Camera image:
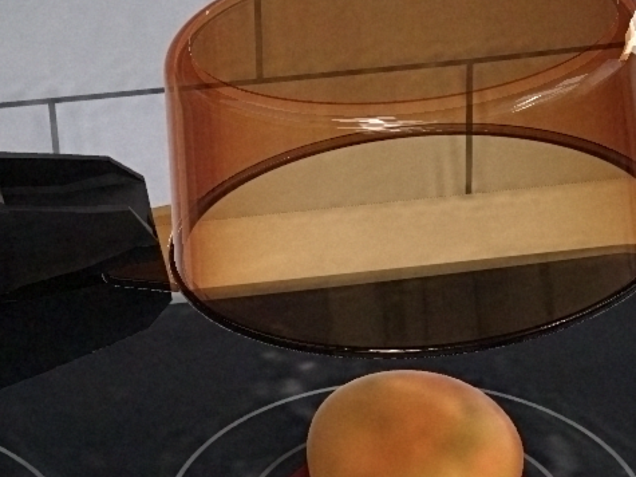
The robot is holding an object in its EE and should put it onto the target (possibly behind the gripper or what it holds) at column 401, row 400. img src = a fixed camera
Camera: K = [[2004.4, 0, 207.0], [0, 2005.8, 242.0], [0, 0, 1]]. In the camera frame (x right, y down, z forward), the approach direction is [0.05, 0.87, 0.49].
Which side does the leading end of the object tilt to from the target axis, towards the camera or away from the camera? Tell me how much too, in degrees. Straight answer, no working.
towards, 3°
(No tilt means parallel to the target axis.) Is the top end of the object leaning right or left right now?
Left
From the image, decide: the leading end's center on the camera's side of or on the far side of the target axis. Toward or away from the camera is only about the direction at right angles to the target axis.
camera's side
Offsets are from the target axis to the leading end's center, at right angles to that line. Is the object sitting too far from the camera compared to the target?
No
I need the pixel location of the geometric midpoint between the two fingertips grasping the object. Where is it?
(162, 231)
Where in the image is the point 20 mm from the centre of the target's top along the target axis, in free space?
(400, 304)
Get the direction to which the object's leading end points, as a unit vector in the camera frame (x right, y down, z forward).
[0.12, 0.89, 0.44]
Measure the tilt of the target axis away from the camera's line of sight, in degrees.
56°
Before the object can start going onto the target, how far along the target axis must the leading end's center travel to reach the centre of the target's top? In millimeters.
36.1 mm
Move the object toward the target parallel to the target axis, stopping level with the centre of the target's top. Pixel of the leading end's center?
(419, 411)
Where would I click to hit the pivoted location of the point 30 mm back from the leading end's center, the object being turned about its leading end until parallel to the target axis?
(418, 70)
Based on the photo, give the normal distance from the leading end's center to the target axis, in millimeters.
4.7 mm
